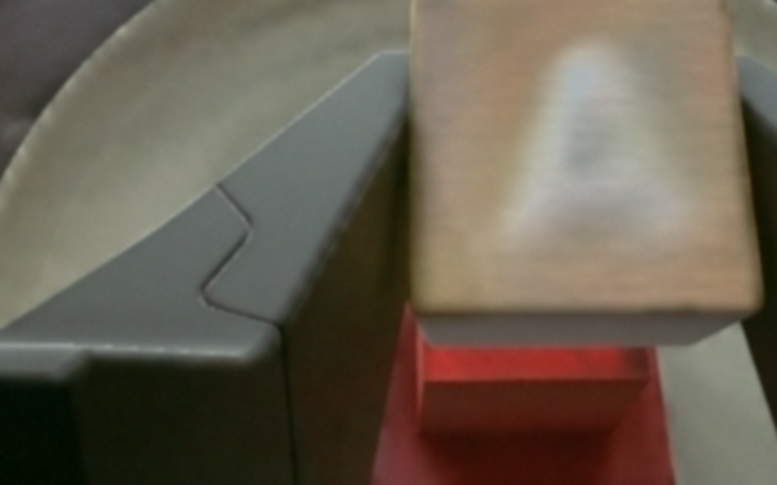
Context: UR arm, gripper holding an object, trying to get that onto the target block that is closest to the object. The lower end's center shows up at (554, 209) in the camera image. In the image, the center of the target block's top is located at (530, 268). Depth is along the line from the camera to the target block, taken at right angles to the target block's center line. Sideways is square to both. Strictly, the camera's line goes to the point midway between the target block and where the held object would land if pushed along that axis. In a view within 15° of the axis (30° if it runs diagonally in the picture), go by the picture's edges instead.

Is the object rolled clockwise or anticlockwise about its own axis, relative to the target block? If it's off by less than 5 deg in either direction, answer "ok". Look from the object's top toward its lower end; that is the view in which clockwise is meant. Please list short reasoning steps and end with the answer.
Across its lower end, its midline runs from (424, 210) to (686, 209)
Matched to the target block, that would run from (424, 213) to (685, 206)
So it's rolled about 1° clockwise
=> ok
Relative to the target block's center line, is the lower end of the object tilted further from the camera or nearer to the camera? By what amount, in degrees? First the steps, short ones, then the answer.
Lower end at (554, 209)
20 mm back along its center line: (569, 164)
If it were straight, that would be at (584, 122)
The difference has a component of 41.6 px nearer to the camera
At about 9.2 px/mm, that's 41.6 / 9.2 = 4.5 mm
Its top leans asin(4.5 / 20) = 13° that way, so its lower end points further from the camera
=> Further, 13 deg
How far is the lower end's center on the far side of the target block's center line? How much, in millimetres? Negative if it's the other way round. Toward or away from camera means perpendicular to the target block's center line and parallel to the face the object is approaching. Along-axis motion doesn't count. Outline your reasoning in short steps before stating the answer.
Lower end at (554, 209), target block at (530, 268)
Gap along the axis ≈ 30.8 mm
Pushed straight on, it lands at (522, 305)
Its miss has a component of 37.6 px nearer to the camera
Scale that way ≈ 7.03 px/mm
Offset = 37.6 / 7.03 = 5.3 mm
=> -5.3
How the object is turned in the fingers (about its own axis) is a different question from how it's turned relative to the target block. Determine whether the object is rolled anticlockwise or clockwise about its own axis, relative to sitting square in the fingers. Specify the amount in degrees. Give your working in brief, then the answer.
Across its lower end, its midline runs from (424, 210) to (686, 209)
Square in the fingers, that would run from (424, 208) to (686, 211)
So it's rolled about 1° anticlockwise
=> Anticlockwise, 1 deg
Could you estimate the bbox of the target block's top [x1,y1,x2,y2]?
[420, 169, 653, 381]
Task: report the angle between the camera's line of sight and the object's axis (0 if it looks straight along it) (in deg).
13 deg
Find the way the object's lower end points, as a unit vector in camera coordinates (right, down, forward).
[0.02, 0.42, 0.91]
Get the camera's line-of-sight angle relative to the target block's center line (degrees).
23 deg
